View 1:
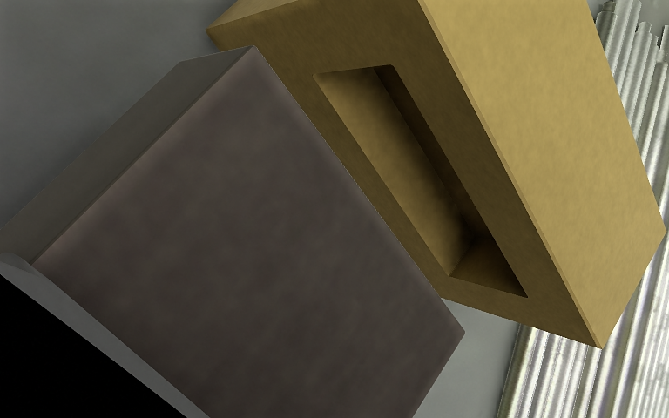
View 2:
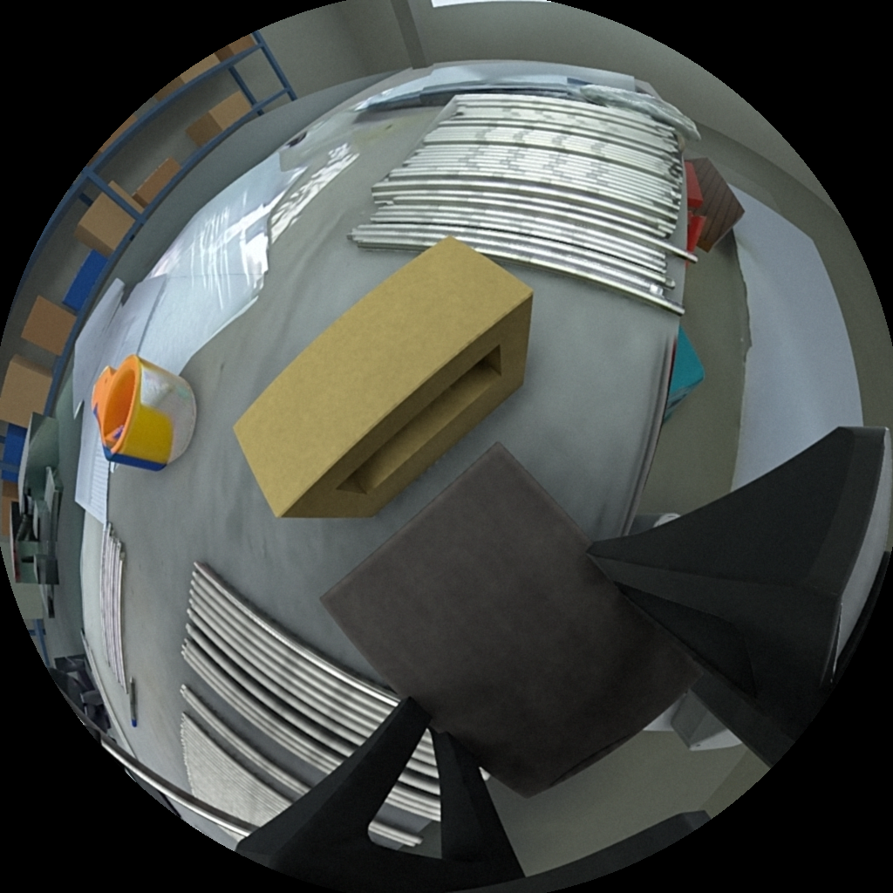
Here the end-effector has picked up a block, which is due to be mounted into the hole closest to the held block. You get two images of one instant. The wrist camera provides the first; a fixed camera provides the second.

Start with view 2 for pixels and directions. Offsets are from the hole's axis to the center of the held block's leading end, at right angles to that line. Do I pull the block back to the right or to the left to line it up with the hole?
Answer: right
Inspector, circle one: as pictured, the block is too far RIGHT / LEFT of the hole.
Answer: Left
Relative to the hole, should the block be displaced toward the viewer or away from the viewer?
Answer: Away from the viewer
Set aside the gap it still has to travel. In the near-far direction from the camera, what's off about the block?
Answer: It's too near the camera.
